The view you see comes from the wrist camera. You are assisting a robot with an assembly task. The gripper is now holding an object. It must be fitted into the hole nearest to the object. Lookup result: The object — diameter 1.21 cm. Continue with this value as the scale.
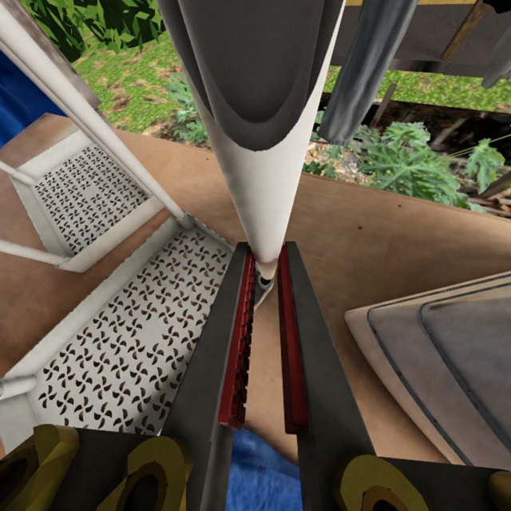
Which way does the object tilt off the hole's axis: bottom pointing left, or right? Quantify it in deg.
left, 1 degree

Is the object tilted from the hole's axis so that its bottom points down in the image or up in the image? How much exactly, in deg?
up, 7 degrees

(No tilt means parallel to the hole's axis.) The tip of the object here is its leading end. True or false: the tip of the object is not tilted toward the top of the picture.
False

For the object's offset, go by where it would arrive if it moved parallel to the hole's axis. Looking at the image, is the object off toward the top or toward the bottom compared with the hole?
It's off toward the bottom of the image.

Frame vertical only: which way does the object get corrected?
Toward the top

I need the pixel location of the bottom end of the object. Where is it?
(267, 272)

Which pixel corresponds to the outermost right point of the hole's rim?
(270, 279)

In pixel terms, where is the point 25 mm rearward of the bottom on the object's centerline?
(267, 268)

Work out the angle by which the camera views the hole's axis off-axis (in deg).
12 degrees

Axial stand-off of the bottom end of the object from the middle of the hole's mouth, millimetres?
Unclear from nearly end-on: probably 23 to 42 mm. A look from the side would settle it.

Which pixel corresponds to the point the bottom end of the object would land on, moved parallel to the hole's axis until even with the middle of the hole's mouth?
(268, 280)

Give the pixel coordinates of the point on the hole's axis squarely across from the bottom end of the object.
(263, 271)
